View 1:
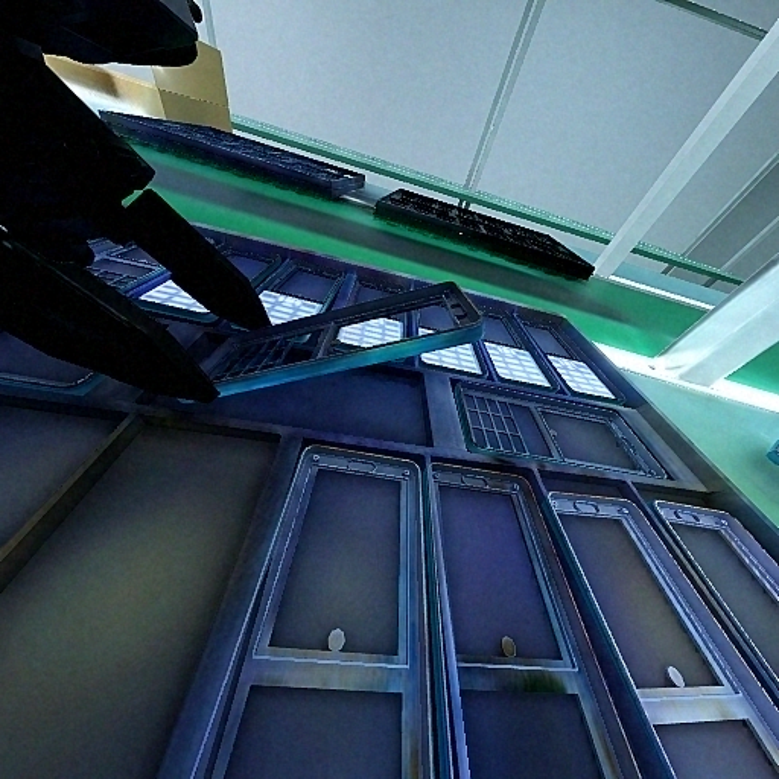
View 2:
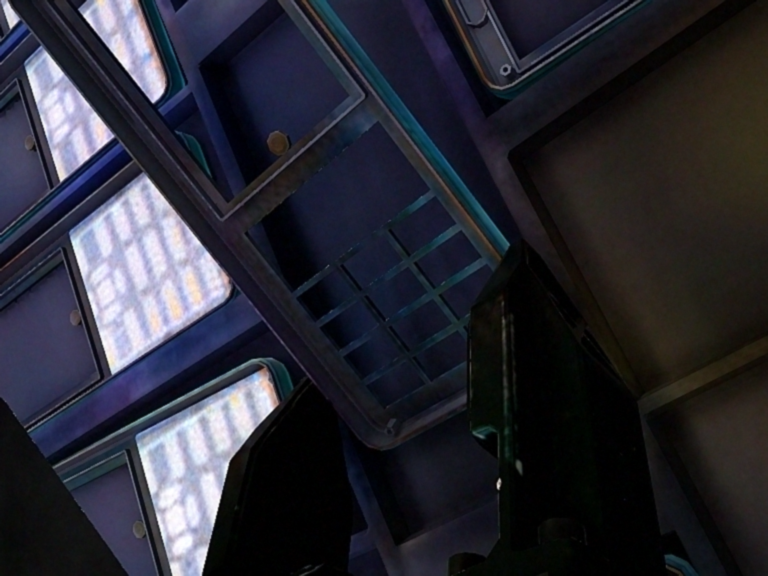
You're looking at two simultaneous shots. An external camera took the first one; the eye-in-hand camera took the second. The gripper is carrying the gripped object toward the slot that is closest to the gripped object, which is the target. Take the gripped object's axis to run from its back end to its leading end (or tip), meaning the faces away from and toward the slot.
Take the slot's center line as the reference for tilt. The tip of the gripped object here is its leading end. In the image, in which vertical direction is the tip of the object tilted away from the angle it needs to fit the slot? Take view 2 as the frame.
Up
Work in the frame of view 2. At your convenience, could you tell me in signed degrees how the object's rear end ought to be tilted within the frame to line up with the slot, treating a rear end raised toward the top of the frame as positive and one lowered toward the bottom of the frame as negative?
+23°
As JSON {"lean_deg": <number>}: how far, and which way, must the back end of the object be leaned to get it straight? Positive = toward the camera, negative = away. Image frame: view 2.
{"lean_deg": -16}
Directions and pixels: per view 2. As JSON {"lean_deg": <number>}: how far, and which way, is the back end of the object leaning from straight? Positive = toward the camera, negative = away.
{"lean_deg": 16}
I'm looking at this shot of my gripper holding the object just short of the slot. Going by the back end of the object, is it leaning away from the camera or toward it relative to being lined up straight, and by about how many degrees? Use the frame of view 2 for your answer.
Toward the camera, 16°
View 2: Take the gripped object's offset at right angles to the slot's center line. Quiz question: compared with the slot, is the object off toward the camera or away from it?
Away from it
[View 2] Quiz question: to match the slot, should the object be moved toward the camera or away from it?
Toward it
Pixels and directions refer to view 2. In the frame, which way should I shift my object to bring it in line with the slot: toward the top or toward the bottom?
bottom
